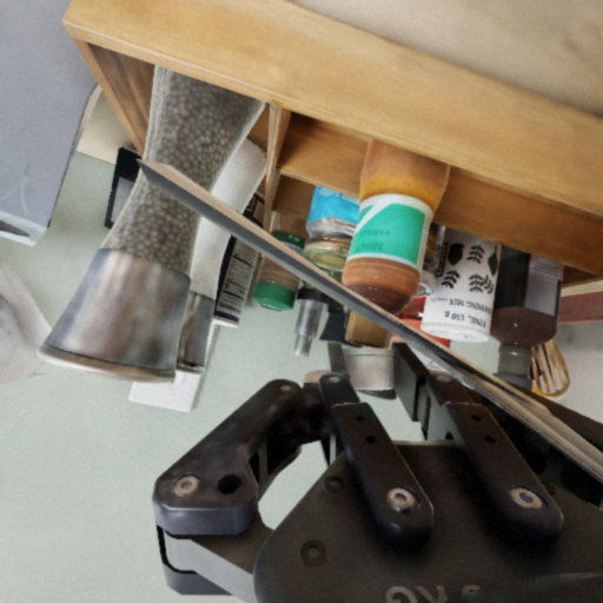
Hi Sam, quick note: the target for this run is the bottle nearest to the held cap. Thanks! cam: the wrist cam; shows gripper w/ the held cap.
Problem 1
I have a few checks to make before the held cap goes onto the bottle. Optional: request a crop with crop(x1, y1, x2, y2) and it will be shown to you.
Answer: crop(310, 310, 430, 430)
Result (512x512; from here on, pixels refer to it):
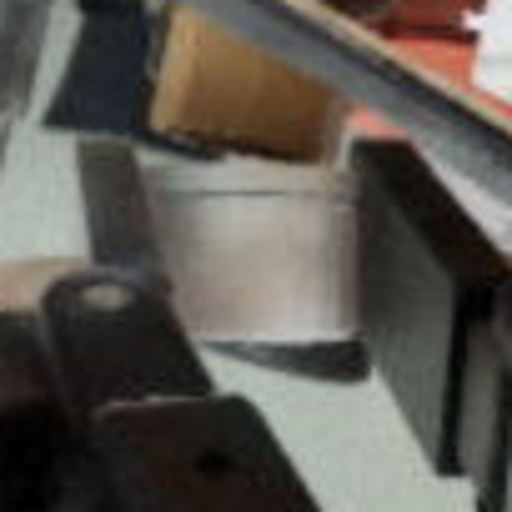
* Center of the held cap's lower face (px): [231, 172]
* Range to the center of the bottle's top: 18.5 cm
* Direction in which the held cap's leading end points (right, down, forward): [0.01, -0.97, 0.22]
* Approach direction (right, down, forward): [0.24, -0.95, 0.18]
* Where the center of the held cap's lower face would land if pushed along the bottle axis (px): [239, 135]
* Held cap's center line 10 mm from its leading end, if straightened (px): [214, 253]
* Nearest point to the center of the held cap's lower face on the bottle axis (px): [234, 181]

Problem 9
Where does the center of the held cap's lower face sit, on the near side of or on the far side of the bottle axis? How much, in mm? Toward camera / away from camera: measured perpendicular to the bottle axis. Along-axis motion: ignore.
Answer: Unclear from this view: somewhere between 31.0 mm to the near side and 4.0 mm to the near side. I'd look again from closer, or from another side.
